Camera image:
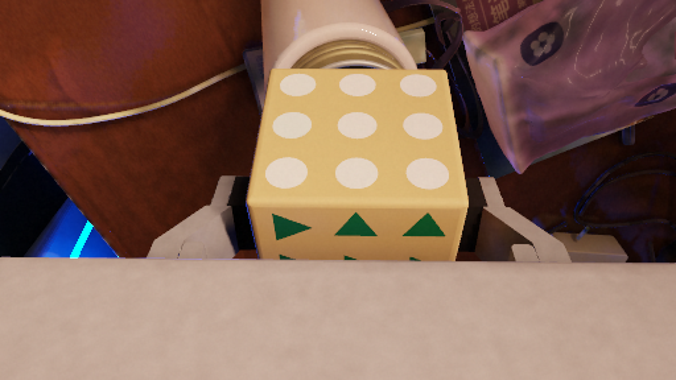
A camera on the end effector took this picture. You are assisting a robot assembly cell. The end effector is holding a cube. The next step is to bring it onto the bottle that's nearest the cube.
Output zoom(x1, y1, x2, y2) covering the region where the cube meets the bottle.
zoom(160, 0, 530, 370)
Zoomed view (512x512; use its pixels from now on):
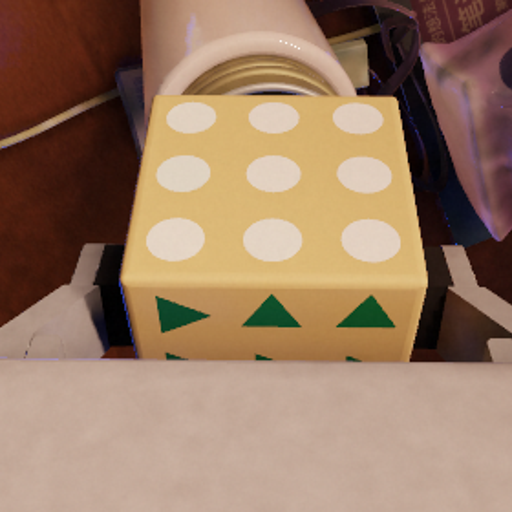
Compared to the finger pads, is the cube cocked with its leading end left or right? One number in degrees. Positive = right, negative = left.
0
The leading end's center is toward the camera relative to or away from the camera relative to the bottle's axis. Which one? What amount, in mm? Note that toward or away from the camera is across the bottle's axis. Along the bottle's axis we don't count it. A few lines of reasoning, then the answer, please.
Leading end at (272, 183), bottle at (266, 176)
Gap along the axis ≈ 11.4 mm
Pushed straight on, it lands at (266, 161)
Its miss has a component of 13.5 px toward the camera
Scale that way ≈ 3.13 px/mm
Offset = 13.5 / 3.13 = 4.3 mm
=> Toward, 4.3 mm
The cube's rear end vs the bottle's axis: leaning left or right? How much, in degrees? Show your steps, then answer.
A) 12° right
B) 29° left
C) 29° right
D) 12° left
Leading end at (272, 183)
50 mm back along its center line: (271, 339)
If it were straight, that would be at (310, 305)
The difference has a component of 48.0 px left
At about 4.7 px/mm, that's 48.0 / 4.7 = 10.2 mm
Its rear end leans asin(10.2 / 50) = 12° that way, so its leading end points right
=> D
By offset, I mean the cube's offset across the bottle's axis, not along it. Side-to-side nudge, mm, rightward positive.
-1.1 mm
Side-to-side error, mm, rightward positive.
1.1 mm
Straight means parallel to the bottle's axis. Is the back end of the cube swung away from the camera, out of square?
Yes
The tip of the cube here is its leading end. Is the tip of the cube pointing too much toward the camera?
Yes
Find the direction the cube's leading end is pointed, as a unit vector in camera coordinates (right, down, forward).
[0.03, -0.75, 0.66]
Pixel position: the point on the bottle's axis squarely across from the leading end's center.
(272, 197)
